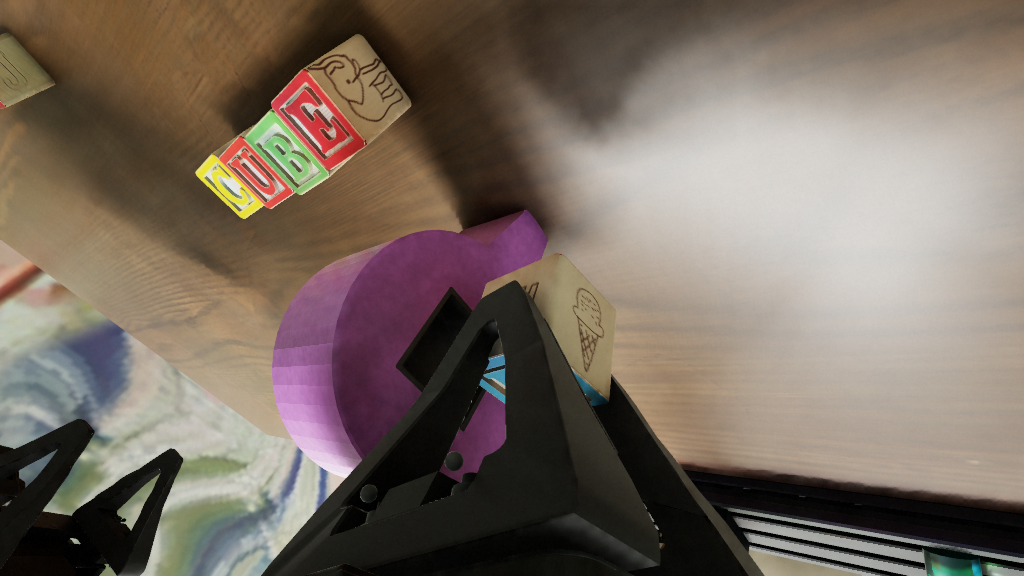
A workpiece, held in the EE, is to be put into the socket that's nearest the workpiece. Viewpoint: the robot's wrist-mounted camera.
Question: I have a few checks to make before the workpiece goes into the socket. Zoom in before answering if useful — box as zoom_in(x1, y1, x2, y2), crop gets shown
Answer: zoom_in(300, 230, 590, 520)
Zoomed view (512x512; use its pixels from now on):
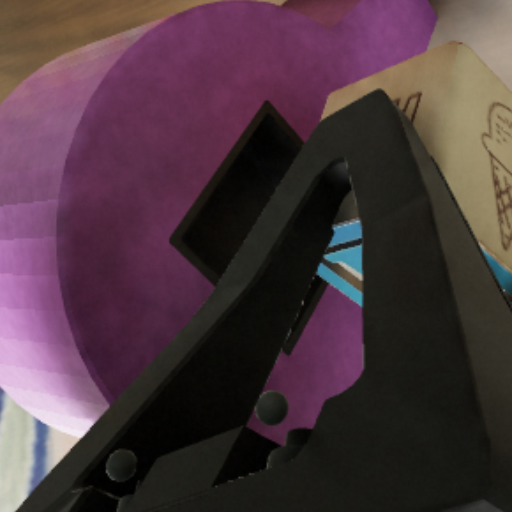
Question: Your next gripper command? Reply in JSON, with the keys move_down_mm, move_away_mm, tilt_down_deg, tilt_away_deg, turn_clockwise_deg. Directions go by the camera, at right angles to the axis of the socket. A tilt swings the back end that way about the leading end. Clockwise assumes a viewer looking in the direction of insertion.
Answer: {"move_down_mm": 1.3, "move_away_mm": 1.5, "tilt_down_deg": 10, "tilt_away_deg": -3, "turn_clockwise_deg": 8}
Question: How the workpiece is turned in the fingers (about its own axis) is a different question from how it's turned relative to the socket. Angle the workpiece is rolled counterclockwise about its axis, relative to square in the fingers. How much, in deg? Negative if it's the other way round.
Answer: 0
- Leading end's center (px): [360, 213]
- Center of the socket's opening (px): [277, 226]
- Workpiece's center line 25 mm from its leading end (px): [480, 177]
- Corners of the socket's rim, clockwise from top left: [267, 111], [357, 215], [287, 343], [179, 239]
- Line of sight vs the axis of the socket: 40°
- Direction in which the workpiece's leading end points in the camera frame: [-0.74, 0.30, 0.60]
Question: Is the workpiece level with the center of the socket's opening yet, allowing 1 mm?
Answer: No
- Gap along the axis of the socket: 23.2 mm
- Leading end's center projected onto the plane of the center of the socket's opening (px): [271, 219]
